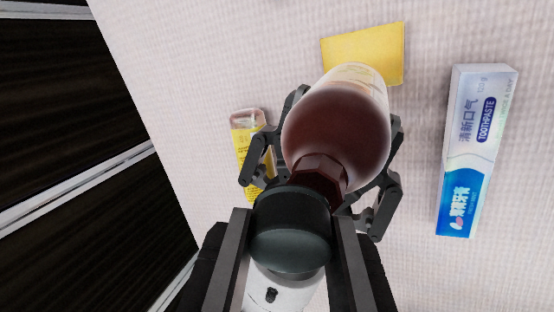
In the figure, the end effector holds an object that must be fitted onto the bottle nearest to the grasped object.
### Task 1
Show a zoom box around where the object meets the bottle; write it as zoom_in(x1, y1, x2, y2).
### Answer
zoom_in(260, 130, 420, 290)
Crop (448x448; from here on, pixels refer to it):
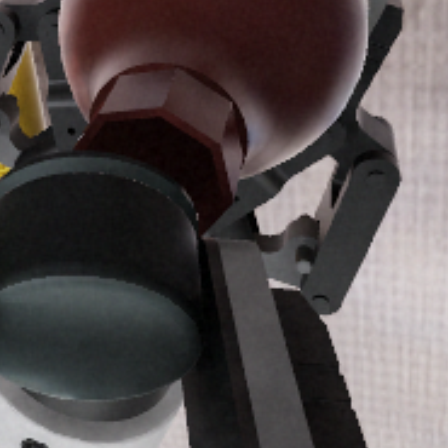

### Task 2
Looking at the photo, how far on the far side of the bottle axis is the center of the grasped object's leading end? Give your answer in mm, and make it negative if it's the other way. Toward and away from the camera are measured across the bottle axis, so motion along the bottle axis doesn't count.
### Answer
6

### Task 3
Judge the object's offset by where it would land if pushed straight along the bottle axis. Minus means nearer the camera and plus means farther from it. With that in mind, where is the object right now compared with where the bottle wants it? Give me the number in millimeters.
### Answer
+6 mm

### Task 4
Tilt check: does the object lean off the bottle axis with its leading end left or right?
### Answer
Left

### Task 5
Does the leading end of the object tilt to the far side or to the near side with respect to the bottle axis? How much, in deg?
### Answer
8° to the near side

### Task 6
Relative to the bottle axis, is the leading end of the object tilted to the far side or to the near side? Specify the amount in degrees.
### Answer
8° to the near side
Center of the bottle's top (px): (148, 178)
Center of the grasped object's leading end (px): (88, 226)
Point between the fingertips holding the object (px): (83, 315)
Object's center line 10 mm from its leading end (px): (85, 289)
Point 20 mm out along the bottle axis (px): (114, 274)
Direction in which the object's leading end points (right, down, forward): [0.08, -0.63, 0.77]
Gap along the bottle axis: 8 mm
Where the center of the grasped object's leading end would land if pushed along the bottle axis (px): (103, 192)
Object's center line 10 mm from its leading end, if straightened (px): (66, 276)
